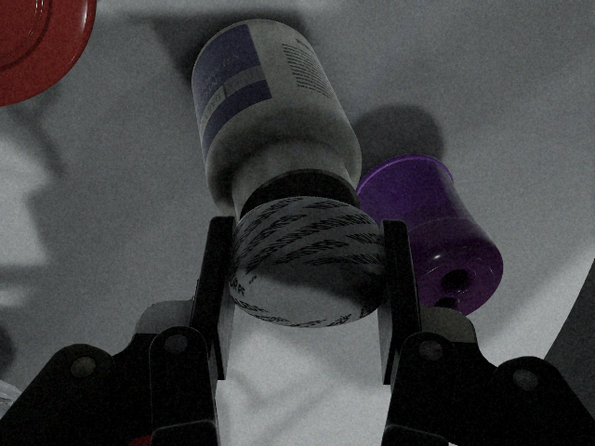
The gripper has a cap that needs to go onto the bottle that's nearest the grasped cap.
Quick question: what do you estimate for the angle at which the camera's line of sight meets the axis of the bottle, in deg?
42
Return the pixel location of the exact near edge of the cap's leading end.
(289, 195)
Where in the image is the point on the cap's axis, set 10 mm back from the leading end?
(306, 272)
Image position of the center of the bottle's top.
(300, 219)
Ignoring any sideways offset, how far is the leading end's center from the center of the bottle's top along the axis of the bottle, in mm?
8.3 mm
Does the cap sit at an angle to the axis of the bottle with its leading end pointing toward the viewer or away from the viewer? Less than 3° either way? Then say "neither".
Toward
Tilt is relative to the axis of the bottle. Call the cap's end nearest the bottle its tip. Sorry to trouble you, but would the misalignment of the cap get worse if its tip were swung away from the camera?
No
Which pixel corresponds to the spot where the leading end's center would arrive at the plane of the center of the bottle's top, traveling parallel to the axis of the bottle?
(301, 219)
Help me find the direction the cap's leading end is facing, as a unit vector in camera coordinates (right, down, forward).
[0.04, -0.82, 0.57]
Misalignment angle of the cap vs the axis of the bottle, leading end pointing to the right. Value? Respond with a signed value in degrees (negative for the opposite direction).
16
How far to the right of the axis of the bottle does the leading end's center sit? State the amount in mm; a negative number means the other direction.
0.2
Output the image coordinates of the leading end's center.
(307, 239)
